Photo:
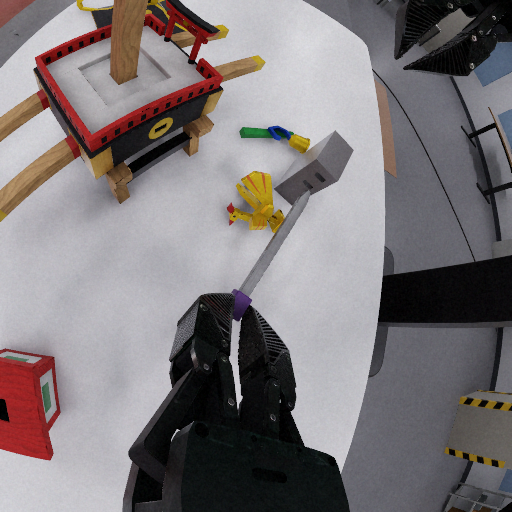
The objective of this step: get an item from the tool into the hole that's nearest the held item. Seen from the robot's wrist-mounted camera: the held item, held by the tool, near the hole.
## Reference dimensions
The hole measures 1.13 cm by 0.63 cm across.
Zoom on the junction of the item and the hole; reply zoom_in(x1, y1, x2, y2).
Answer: zoom_in(260, 150, 360, 250)
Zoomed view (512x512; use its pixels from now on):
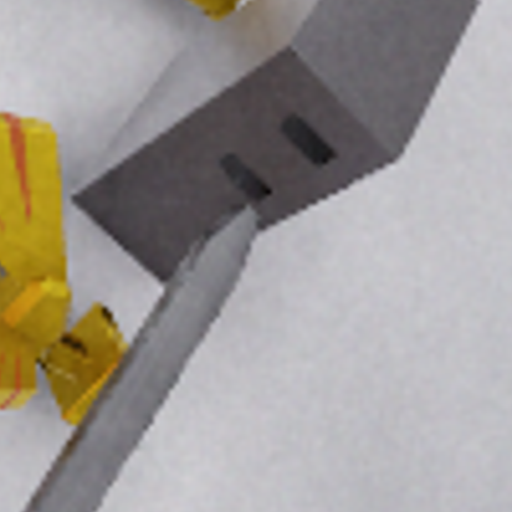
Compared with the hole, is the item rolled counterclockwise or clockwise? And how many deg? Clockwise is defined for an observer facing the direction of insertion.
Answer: Hard to tell from this view: somewhere between 16° clockwise and 19° counterclockwise. I'd look again from closer, or from another side.
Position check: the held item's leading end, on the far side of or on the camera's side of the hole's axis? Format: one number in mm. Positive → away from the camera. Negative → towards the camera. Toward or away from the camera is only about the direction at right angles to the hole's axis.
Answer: -2
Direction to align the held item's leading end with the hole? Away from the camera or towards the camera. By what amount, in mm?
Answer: 2 mm away
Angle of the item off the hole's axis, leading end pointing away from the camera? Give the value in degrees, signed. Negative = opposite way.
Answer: -8
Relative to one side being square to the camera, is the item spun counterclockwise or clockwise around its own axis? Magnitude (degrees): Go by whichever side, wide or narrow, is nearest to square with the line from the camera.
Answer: Hard to tell from this view: probably between 38° clockwise and 3° clockwise. A closer look or another angle would help.
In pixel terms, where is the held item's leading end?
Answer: (248, 211)
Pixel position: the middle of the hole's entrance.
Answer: (243, 177)
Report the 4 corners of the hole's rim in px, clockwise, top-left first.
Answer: (213, 163), (232, 151), (273, 192), (254, 203)
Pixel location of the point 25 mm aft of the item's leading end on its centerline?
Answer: (185, 311)
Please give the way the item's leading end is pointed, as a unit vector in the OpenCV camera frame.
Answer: [0.53, -0.82, 0.23]
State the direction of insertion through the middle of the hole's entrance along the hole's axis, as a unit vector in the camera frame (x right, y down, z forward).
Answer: [0.51, -0.78, 0.37]
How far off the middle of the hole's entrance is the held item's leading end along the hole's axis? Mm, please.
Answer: 8 mm
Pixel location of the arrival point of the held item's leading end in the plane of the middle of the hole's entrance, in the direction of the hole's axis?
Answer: (265, 184)
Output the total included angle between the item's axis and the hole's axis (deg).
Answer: 8
